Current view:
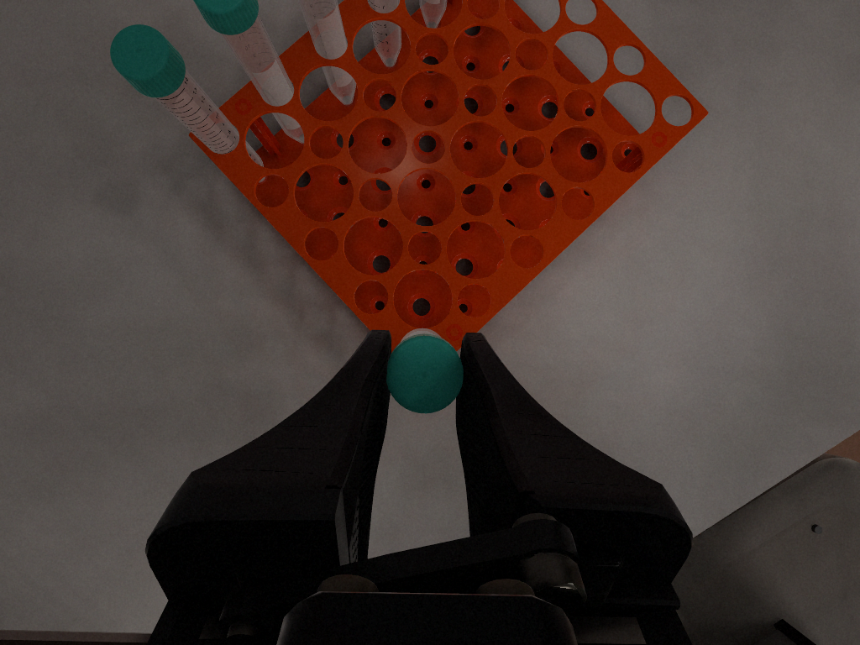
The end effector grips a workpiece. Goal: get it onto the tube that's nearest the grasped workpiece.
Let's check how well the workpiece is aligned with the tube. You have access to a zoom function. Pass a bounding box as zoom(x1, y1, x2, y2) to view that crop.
zoom(340, 310, 480, 450)
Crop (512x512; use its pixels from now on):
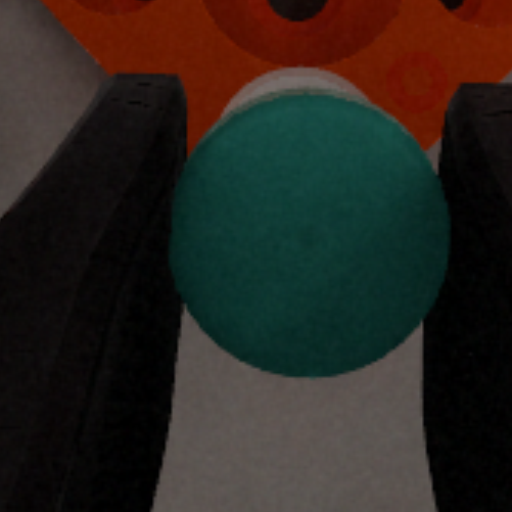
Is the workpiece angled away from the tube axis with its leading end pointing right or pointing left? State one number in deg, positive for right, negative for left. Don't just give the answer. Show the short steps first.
Leading end at [307, 224]
10 mm back along its center line: [309, 236]
If it were straight, that would be at [310, 234]
The difference has a component of 1.4 px left
At about 14.1 px/mm, that's 1.4 / 14.1 = 0.1 mm
Its back end leans asin(0.1 / 10) = 1° that way, so its leading end points right
=> 1
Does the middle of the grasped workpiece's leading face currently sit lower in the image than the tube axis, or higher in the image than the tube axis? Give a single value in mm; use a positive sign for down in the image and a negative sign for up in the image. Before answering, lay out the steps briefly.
Leading end at [307, 224], tube at [300, 155]
Gap along the axis ≈ 26.8 mm
Pushed straight on, it lands at [302, 203]
Its miss has a component of 48.2 px down in the image
Scale that way ≈ 10.53 px/mm
Offset = 48.2 / 10.53 = 4.6 mm
=> 4.6
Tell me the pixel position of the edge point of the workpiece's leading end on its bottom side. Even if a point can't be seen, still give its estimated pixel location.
[307, 362]
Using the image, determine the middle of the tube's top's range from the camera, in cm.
14.5 cm
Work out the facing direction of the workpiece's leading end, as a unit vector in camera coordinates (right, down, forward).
[-0.02, 0.03, 1.00]
